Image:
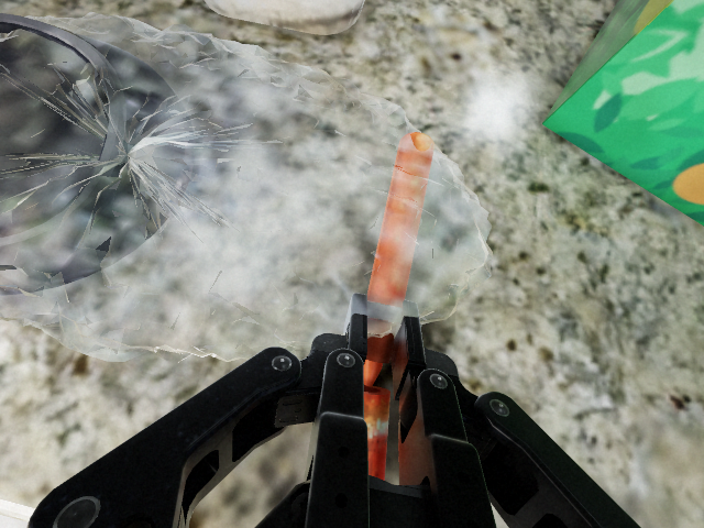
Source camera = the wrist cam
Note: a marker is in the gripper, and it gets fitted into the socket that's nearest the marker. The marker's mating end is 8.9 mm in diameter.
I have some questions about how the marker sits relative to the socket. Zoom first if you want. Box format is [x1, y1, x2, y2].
[300, 320, 420, 440]
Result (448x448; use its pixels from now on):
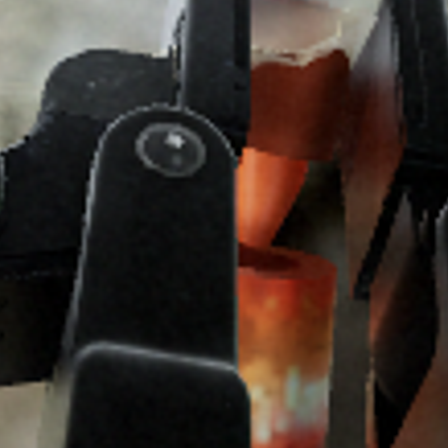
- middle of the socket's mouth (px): [255, 259]
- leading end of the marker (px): [252, 242]
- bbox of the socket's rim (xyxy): [209, 249, 301, 270]
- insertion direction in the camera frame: [-0.08, 0.98, -0.20]
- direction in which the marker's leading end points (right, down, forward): [-0.21, 0.97, -0.11]
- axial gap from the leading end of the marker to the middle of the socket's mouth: 1.6 mm
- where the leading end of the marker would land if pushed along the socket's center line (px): [251, 256]
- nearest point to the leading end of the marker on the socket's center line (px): [256, 245]
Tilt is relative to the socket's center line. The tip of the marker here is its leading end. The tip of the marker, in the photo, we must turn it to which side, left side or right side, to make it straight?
right
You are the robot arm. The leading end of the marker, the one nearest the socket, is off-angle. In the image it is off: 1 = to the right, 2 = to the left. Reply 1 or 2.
2
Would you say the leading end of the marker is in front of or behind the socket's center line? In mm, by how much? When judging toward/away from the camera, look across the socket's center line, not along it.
Can't tell exactly from this view: probably between 4.0 mm in front and 7.0 mm behind. A closer look or another angle would help.
